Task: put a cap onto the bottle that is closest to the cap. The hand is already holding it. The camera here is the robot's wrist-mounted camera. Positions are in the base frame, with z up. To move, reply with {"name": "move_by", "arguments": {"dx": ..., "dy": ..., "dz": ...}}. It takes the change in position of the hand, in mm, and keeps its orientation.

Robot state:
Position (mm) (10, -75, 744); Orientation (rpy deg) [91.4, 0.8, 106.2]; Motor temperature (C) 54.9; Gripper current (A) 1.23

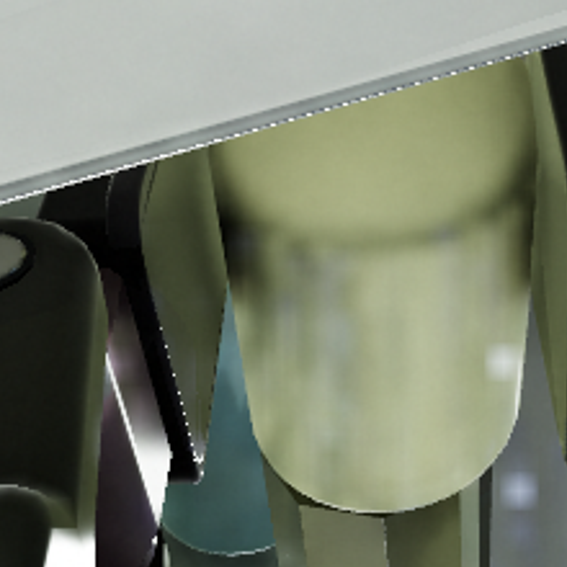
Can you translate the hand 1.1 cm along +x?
{"name": "move_by", "arguments": {"dx": 11, "dy": 0, "dz": 0}}
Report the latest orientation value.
[91.4, 0.8, 106.2]
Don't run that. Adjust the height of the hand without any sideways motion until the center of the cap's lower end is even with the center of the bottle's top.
{"name": "move_by", "arguments": {"dx": 0, "dy": 0, "dz": -4}}
